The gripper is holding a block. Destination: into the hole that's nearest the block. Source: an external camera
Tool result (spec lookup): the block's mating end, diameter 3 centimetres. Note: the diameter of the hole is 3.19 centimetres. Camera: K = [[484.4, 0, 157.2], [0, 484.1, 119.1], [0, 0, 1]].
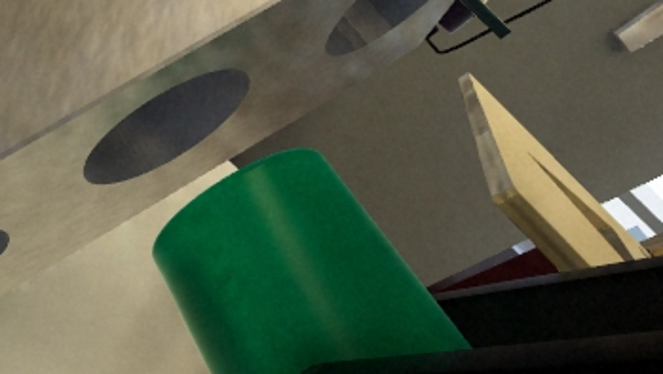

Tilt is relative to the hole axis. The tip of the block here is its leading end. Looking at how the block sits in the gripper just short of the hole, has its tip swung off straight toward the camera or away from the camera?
Its tip has swung 8° away from the camera.

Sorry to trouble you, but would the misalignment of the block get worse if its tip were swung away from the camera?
Yes

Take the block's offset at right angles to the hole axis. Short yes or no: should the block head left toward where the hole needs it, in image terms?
Yes

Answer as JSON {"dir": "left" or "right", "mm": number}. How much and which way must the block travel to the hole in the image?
{"dir": "left", "mm": 3}

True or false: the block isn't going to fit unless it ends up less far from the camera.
False

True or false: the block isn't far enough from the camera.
True

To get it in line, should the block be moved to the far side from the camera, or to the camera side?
To the far side from the camera, 2 mm.
